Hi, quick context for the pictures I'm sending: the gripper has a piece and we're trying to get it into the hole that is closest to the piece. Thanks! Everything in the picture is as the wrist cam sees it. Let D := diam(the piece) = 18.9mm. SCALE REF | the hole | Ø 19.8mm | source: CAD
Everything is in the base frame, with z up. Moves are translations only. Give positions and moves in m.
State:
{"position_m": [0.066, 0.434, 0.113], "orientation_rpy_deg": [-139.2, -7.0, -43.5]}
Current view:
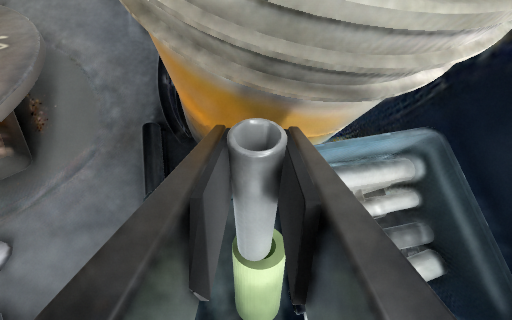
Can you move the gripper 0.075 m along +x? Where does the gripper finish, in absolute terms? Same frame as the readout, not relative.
[0.141, 0.434, 0.113]
